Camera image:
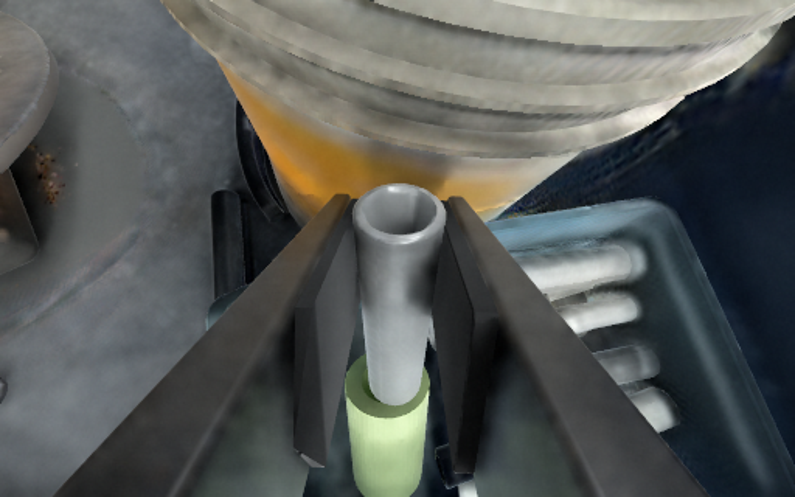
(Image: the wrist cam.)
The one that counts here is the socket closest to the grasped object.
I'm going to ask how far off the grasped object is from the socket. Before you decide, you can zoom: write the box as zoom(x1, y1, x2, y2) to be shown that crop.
zoom(250, 180, 530, 460)
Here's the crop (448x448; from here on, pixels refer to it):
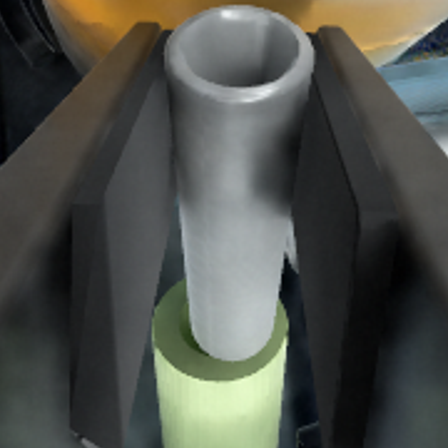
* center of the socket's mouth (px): (220, 320)
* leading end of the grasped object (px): (232, 320)
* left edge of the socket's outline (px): (178, 320)
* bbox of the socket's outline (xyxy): [178, 287, 261, 357]
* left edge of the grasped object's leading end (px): (190, 320)
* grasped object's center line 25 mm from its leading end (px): (233, 266)
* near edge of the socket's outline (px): (219, 357)
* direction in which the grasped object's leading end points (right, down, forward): [-0.02, 0.69, 0.72]
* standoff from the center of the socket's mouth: 5.2 mm
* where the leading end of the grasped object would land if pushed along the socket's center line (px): (231, 334)
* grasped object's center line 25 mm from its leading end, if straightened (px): (233, 239)
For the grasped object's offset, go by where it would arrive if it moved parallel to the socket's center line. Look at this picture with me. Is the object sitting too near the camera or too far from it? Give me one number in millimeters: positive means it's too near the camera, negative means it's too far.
+4.1 mm
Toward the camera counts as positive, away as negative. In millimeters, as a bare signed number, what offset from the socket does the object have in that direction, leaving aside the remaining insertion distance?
4.1
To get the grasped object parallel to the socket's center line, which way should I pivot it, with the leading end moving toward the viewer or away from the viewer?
toward
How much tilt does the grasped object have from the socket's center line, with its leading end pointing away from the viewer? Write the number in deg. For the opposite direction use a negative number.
+15
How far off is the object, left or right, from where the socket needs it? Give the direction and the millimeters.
2.8 mm right
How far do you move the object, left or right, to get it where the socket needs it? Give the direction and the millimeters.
2.8 mm left
